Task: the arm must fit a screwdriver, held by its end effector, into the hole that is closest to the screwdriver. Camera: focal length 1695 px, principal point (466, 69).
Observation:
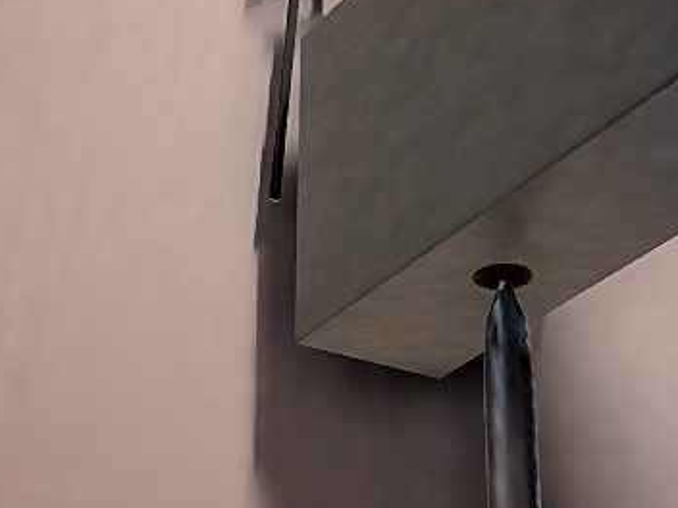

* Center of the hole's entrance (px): (502, 276)
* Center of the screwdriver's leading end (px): (504, 281)
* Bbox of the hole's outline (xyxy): [472, 263, 532, 290]
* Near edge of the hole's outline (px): (501, 262)
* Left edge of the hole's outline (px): (472, 278)
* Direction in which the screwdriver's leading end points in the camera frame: [-0.02, -0.75, 0.66]
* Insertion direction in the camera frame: [-0.04, -0.83, 0.55]
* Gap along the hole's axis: 2.3 mm
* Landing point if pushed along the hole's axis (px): (503, 264)
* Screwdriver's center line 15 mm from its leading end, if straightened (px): (511, 397)

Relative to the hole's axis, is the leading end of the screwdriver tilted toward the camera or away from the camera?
Away

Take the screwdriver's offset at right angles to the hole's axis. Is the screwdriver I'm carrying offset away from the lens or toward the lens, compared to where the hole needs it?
It's offset toward the lens.
